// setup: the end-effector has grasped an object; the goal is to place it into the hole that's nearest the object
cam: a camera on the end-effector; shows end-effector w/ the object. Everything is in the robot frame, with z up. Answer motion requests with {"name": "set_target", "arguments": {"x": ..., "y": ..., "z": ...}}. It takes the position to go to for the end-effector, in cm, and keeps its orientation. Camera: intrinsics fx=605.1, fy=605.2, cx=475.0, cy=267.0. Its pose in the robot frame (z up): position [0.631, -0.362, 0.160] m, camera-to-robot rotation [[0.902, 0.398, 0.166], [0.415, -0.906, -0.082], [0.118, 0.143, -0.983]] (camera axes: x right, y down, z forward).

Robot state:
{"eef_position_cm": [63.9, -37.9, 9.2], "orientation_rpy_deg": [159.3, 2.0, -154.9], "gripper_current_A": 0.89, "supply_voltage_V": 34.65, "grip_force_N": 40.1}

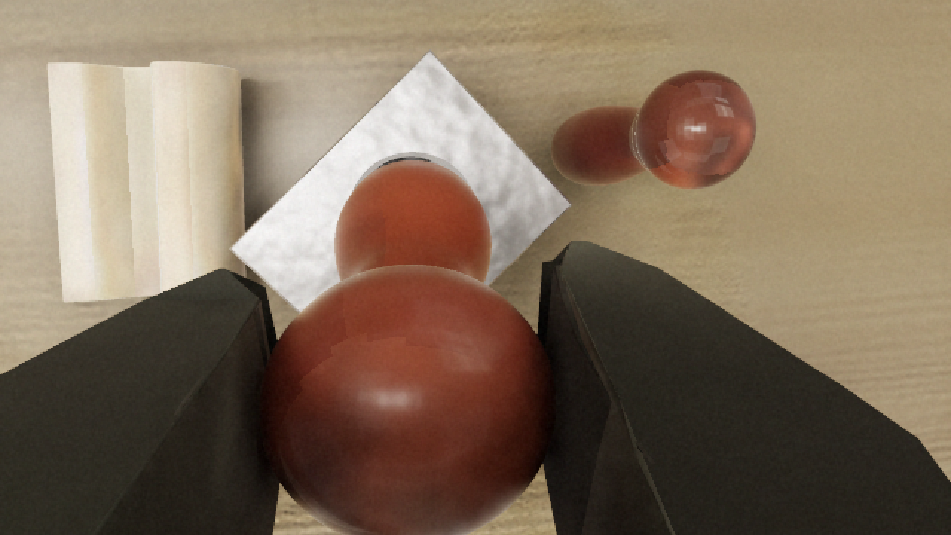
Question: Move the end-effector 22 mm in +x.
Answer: {"name": "set_target", "arguments": {"x": 66.1, "y": -37.9, "z": 9.2}}
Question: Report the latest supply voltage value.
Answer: 34.65 V
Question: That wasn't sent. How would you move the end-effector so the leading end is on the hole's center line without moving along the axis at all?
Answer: {"name": "set_target", "arguments": {"x": 63.9, "y": -37.9, "z": 9.2}}
